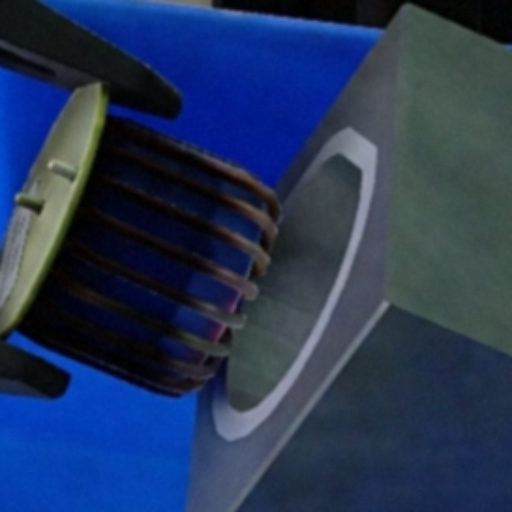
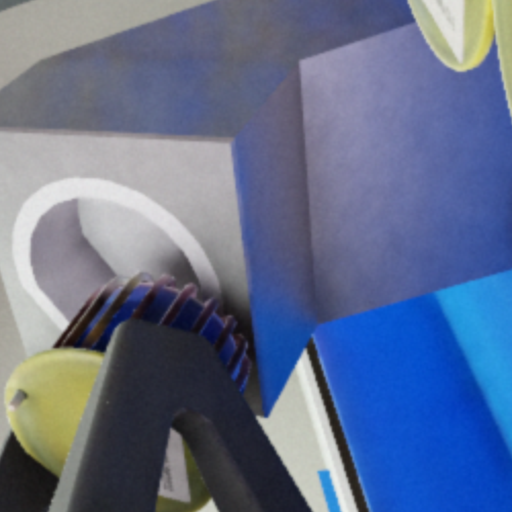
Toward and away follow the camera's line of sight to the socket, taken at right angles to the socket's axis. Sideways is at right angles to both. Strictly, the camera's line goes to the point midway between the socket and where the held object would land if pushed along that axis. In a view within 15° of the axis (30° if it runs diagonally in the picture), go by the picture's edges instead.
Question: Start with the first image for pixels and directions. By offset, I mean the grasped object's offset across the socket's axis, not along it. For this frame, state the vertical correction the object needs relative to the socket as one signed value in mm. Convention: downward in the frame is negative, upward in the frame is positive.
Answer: +4.1 mm
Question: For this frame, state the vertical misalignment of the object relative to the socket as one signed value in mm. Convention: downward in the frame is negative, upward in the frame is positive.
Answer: -4.1 mm
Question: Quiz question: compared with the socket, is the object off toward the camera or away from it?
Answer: Away from it
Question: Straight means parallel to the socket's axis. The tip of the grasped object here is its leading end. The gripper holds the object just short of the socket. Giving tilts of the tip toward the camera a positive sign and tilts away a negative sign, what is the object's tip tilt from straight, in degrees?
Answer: +3°
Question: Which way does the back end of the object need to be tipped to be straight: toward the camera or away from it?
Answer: The back end needs to be tipped toward the camera.
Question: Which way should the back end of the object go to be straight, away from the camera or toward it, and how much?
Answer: Toward the camera, 3 degrees.
